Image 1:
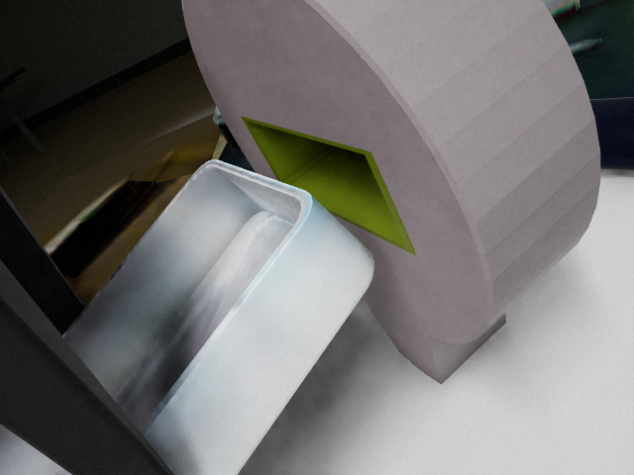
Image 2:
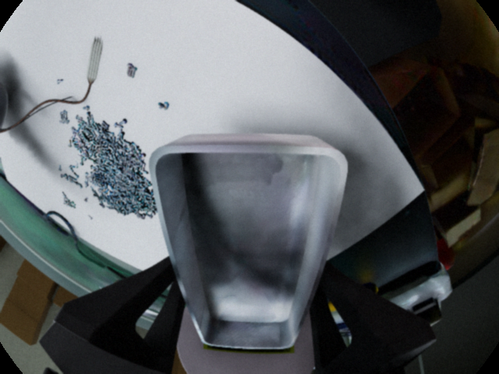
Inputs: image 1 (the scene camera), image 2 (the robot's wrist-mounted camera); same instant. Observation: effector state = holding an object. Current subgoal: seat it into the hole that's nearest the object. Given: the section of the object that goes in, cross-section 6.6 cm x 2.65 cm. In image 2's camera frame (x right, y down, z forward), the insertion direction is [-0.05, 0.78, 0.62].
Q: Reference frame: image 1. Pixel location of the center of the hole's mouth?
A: (315, 175)
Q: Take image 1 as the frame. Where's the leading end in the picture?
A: (286, 201)
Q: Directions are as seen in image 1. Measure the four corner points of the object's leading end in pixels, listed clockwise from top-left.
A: (210, 157), (316, 194), (381, 257), (267, 206)
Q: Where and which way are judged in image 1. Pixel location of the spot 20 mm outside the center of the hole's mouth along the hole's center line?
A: (260, 217)
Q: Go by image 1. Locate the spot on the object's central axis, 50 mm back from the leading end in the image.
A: (173, 352)
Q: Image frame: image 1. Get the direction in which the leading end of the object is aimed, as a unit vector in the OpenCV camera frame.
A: [0.58, -0.80, 0.14]
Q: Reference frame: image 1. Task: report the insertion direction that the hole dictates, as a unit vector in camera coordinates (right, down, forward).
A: [0.76, -0.61, 0.24]
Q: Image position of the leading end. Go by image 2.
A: (248, 334)
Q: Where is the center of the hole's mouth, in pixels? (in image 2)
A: (249, 336)
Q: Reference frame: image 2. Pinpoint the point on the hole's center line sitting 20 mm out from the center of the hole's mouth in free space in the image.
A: (251, 332)
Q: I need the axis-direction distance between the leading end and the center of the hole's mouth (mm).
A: 12 mm
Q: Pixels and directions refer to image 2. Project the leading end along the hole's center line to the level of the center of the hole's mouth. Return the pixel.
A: (247, 336)
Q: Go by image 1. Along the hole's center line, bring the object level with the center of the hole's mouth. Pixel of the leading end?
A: (318, 176)
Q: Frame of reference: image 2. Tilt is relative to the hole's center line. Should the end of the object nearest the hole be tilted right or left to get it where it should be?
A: left
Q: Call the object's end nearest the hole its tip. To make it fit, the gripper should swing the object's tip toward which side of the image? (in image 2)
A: Left
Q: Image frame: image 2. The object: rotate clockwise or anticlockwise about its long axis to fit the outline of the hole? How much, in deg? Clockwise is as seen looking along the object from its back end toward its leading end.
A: 0°
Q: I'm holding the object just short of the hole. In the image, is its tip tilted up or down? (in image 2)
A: Down
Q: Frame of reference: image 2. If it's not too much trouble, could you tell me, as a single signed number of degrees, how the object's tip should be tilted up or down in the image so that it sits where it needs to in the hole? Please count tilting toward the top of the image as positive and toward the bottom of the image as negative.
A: +16°
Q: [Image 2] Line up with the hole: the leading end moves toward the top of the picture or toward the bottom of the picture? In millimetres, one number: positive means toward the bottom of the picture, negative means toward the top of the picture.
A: 0
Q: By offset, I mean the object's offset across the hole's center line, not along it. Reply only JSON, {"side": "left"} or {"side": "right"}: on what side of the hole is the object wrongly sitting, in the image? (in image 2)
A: {"side": "left"}
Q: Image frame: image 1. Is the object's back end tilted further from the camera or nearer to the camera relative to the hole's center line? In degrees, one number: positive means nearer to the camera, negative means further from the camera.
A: -4
